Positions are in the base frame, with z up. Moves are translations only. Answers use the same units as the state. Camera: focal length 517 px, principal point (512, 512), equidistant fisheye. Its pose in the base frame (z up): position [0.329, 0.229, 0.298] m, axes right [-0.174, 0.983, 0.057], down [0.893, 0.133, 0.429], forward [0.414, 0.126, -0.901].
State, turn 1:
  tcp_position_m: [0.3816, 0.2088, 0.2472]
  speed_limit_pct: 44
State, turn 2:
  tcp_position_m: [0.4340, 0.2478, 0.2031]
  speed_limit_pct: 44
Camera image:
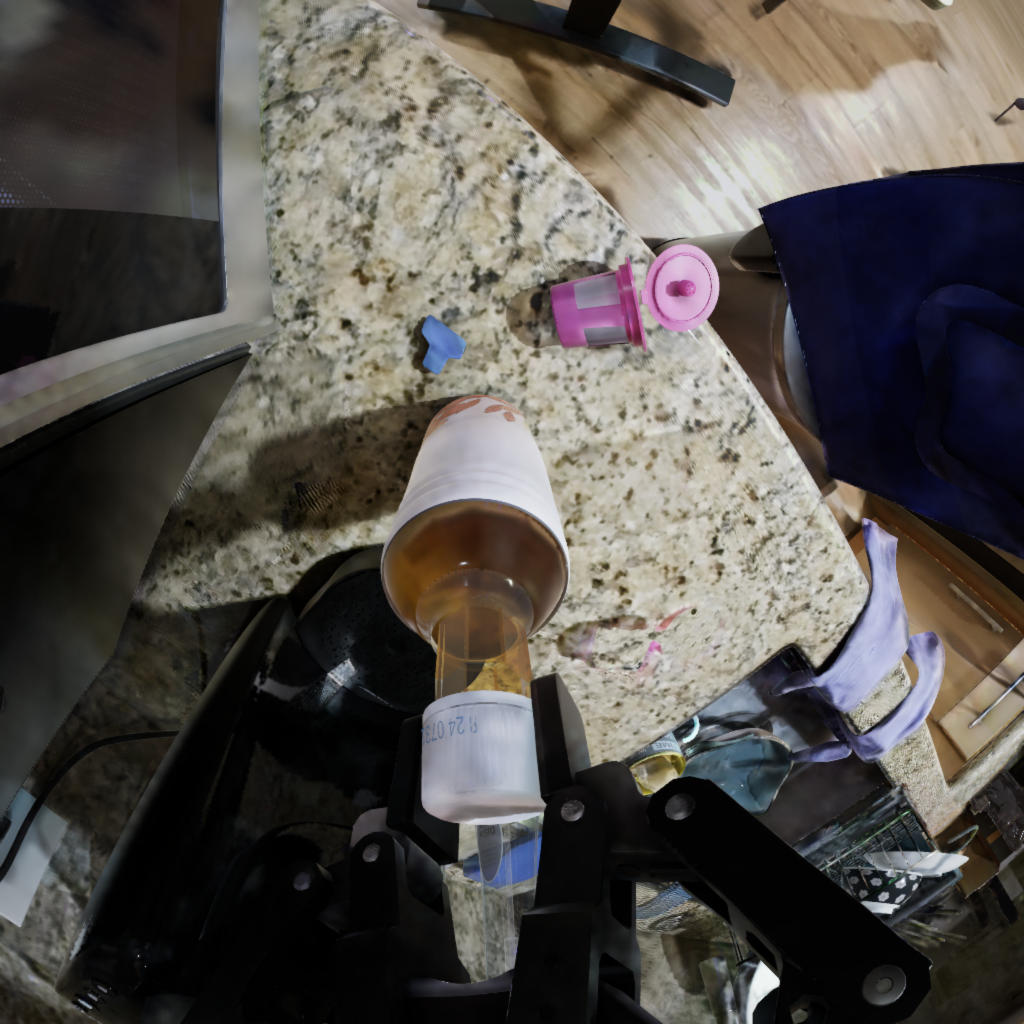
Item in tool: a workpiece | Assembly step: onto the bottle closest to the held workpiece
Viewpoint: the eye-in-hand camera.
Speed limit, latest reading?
44%

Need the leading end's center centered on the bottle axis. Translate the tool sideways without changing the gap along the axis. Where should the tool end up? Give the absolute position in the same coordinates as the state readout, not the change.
[0.4291, 0.2471, 0.2031]

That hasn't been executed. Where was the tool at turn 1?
[0.3816, 0.2088, 0.2472]

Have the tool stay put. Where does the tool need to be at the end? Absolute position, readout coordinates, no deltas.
[0.4340, 0.2478, 0.2031]
